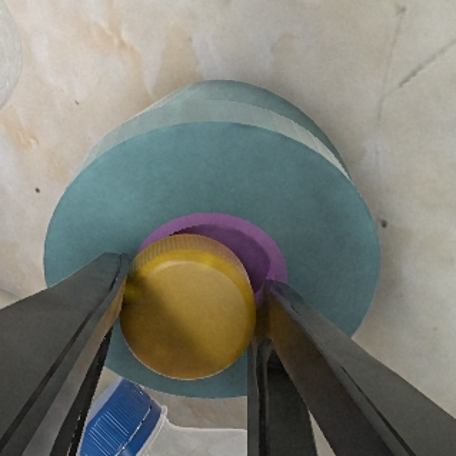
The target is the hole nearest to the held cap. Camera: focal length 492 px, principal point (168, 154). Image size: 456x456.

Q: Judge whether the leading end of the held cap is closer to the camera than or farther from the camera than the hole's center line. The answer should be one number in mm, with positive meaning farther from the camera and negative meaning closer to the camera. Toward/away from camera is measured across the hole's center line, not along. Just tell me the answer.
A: 0.6
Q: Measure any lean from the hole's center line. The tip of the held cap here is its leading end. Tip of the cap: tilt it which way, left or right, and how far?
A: 4° to the right
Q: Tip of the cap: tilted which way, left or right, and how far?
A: 4° to the left
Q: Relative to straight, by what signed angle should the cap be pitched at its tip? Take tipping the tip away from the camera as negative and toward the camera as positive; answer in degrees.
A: +15°
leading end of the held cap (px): (186, 296)
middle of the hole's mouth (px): (208, 280)
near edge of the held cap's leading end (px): (184, 233)
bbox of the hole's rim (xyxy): [144, 224, 274, 330]
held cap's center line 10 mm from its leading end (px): (188, 316)
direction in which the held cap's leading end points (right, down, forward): [-0.01, -0.14, 0.99]
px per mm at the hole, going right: 4.2
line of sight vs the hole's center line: 38°
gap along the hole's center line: 5.2 mm
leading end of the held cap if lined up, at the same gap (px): (209, 294)
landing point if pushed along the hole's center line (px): (186, 281)
